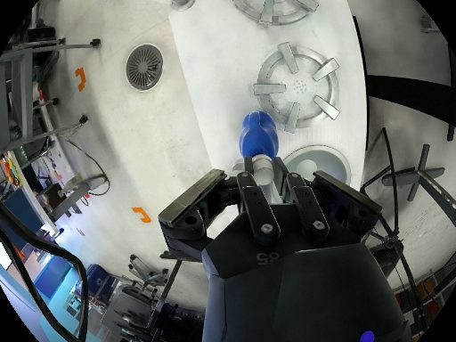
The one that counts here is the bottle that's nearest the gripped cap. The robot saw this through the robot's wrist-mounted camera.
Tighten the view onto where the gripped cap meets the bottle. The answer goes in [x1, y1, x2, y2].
[210, 120, 310, 220]
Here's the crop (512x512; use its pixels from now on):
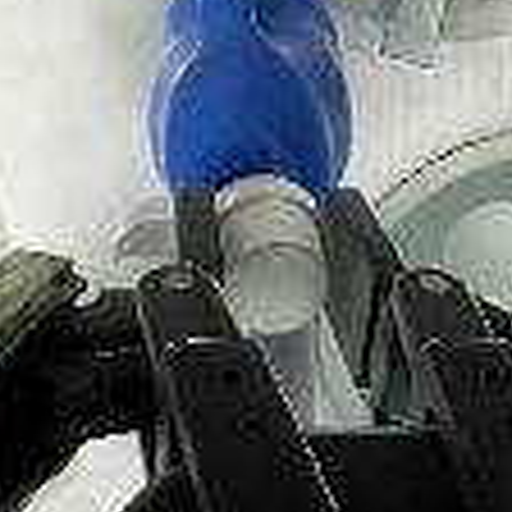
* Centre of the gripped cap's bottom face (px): (260, 232)
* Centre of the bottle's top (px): (246, 203)
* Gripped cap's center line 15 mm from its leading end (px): (269, 267)
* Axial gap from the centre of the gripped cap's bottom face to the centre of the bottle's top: 13.9 mm
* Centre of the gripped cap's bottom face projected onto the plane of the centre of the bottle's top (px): (261, 201)
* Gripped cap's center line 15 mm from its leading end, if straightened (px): (258, 269)
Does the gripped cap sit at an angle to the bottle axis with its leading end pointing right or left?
Left
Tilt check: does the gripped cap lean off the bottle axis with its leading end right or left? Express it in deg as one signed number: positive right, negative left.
-8
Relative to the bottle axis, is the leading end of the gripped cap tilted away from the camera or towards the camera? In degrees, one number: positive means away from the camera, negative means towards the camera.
2
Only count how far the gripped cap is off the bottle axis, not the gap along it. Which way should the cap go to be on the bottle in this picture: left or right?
left
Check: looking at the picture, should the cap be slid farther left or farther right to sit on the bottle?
Farther left
